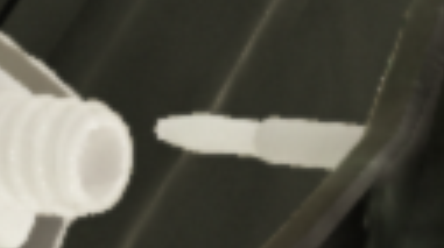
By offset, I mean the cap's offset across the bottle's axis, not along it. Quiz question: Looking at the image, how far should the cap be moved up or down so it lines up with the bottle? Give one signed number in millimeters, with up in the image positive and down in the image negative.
-3.9 mm
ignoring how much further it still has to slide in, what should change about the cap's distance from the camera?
make it closer
